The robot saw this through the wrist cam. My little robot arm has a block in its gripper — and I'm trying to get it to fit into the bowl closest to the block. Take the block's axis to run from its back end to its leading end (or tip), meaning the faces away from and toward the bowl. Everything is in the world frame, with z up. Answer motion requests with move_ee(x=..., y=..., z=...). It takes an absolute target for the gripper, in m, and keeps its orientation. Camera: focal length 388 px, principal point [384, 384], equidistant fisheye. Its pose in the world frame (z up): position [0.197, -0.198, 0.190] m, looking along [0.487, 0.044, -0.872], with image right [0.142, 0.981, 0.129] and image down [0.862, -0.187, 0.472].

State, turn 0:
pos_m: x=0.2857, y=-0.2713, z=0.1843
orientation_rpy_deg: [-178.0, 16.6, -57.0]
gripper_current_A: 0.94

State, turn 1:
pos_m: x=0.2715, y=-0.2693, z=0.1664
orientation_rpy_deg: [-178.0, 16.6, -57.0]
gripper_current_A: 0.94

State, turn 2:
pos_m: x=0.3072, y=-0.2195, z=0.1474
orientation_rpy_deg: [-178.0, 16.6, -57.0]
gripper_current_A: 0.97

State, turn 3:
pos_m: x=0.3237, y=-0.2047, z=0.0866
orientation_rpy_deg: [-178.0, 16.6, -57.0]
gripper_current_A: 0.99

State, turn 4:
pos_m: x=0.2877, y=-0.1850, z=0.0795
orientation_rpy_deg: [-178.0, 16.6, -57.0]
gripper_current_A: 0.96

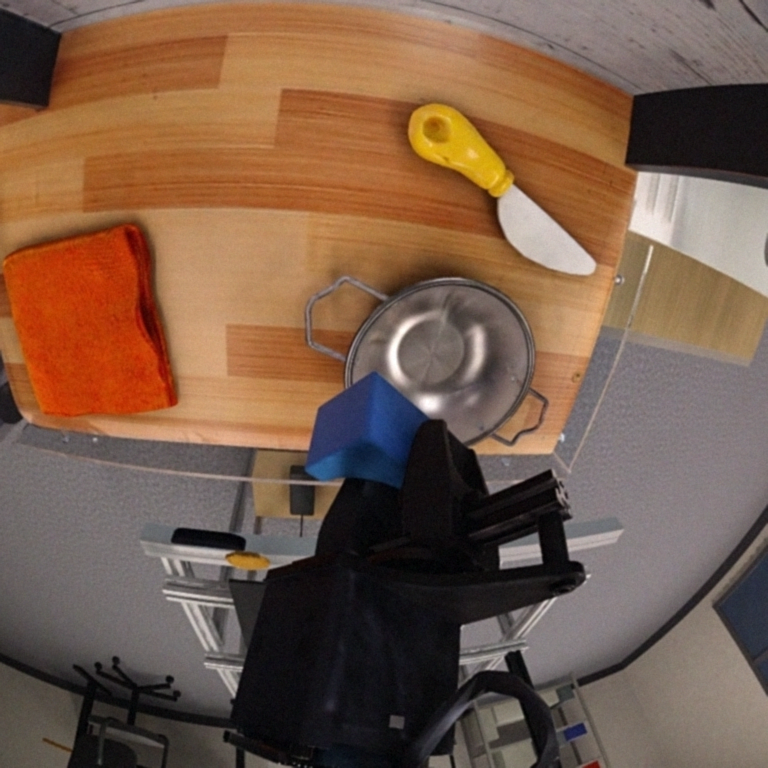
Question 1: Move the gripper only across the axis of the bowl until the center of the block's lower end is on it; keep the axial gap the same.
move_ee(x=0.2886, y=-0.1552, z=0.0795)

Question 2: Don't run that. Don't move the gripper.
move_ee(x=0.2877, y=-0.1850, z=0.0795)

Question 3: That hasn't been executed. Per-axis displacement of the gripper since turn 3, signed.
x=-0.0360, y=0.0197, z=-0.0071
